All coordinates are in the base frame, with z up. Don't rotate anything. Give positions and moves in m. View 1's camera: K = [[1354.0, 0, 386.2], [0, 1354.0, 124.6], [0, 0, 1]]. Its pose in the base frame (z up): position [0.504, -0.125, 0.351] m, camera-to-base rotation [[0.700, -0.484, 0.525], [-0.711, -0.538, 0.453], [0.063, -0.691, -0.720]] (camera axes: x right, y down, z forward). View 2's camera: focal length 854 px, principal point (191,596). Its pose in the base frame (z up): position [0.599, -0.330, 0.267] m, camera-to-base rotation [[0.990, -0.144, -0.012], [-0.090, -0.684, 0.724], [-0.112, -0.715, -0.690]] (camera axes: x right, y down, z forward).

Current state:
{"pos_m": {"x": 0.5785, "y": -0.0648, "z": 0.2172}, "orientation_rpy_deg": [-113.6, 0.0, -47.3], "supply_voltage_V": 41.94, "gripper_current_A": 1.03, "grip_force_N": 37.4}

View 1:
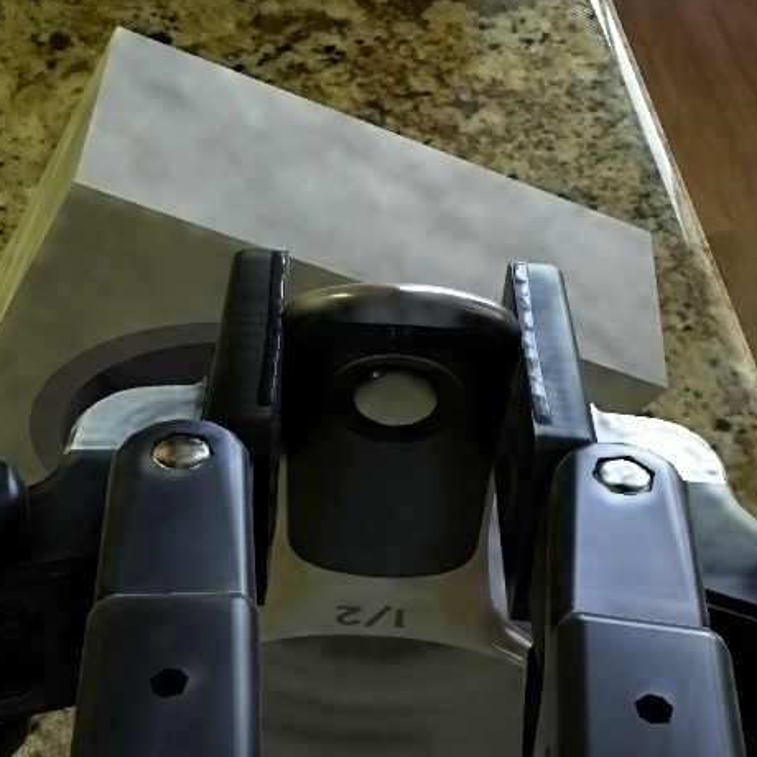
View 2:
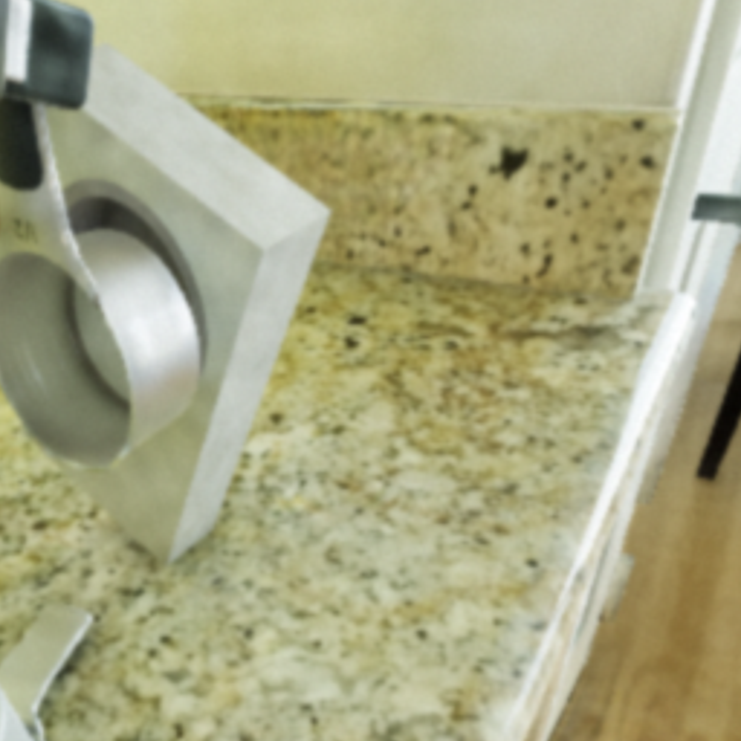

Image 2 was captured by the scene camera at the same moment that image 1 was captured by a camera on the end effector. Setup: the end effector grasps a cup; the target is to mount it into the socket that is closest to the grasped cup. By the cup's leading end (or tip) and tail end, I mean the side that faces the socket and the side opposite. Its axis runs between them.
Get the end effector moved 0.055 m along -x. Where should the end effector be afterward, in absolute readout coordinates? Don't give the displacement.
{"x": 0.5235, "y": -0.0648, "z": 0.2172}
